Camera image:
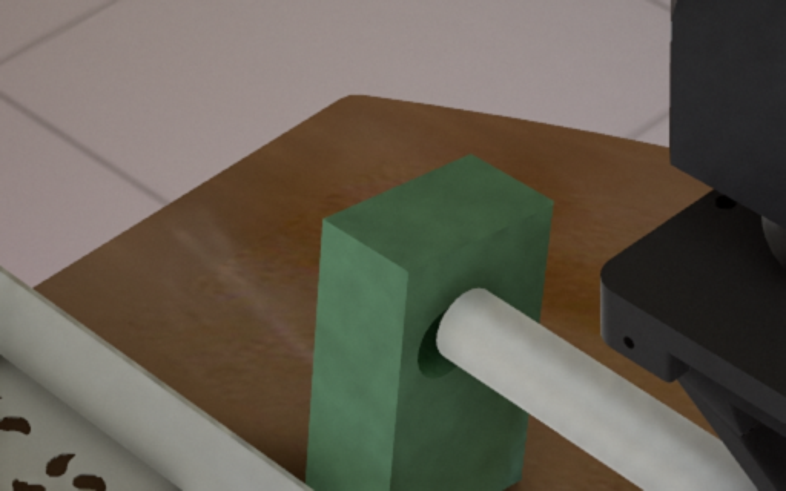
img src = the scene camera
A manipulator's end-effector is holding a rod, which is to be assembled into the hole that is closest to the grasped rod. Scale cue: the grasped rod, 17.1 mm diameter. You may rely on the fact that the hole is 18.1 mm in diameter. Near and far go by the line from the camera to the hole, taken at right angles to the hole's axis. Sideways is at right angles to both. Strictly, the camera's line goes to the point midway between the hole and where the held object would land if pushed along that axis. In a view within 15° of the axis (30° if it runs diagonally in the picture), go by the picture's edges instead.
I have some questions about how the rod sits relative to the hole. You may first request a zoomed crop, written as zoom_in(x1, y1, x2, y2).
zoom_in(330, 141, 680, 491)
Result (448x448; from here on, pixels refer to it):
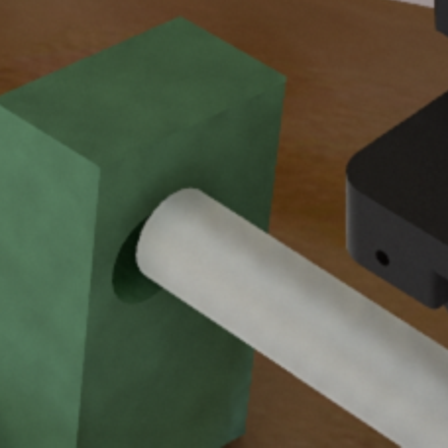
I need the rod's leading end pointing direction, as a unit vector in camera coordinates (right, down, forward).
[-0.69, -0.44, 0.58]
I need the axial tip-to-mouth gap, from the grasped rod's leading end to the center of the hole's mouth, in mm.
4.2 mm
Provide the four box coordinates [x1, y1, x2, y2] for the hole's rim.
[112, 208, 187, 304]
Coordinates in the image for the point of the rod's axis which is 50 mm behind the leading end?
[388, 374]
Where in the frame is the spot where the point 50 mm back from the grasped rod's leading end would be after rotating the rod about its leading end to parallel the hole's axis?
[391, 369]
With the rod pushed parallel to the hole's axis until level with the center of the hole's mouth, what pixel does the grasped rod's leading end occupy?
[155, 222]
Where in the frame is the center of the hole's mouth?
[150, 256]
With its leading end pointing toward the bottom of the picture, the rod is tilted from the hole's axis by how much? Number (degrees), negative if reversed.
-1
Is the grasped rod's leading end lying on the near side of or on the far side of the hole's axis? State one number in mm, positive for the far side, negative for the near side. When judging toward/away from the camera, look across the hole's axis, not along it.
-4.3
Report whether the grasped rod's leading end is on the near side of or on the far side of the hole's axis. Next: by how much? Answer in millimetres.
Near side, 4.3 mm
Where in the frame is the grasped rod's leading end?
[172, 233]
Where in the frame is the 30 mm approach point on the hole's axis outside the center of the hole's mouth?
[276, 336]
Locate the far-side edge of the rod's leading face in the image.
[195, 247]
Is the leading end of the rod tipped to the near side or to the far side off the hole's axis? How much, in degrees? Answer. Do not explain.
0°
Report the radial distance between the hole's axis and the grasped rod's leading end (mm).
7.0 mm
